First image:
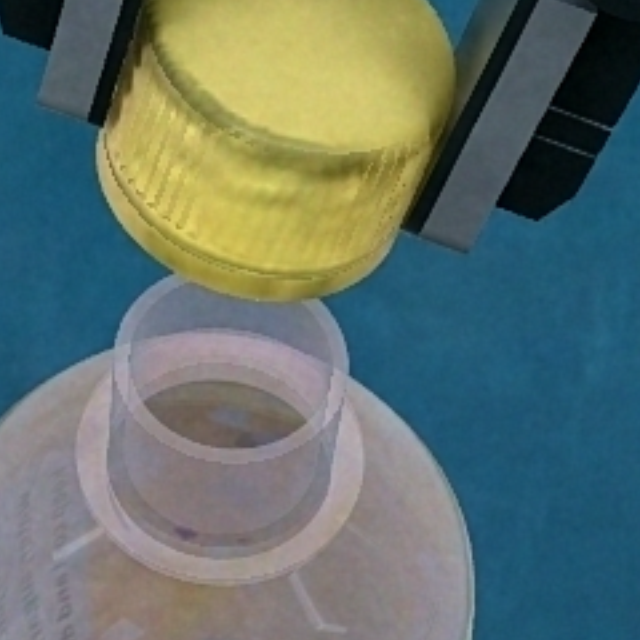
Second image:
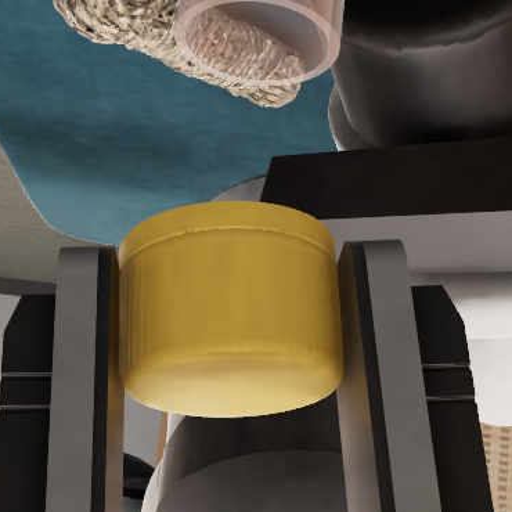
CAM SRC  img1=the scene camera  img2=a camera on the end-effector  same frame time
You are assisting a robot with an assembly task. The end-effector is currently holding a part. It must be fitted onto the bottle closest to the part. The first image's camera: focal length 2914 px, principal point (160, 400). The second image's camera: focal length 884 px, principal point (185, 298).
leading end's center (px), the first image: (250, 176)
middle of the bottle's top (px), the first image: (231, 360)
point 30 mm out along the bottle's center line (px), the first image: (253, 200)
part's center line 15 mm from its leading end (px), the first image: (290, 73)
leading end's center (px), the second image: (226, 253)
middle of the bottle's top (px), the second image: (256, 44)
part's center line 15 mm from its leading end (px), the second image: (230, 352)
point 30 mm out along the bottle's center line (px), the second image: (234, 229)
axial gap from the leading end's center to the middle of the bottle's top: 33.7 mm
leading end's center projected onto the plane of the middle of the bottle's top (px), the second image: (252, 44)
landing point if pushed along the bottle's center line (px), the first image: (225, 358)

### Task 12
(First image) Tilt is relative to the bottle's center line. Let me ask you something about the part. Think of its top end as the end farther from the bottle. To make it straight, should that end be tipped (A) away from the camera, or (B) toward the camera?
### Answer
B

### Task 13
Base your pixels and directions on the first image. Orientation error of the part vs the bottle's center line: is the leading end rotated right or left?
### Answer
left

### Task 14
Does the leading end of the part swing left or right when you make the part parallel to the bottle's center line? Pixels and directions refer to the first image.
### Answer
right

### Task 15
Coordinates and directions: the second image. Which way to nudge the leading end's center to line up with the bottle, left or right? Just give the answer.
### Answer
right

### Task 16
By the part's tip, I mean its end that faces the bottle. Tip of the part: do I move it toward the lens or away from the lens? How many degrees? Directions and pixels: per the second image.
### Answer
Toward the lens, 8.1°

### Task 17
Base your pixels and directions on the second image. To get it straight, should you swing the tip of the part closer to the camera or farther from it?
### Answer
closer
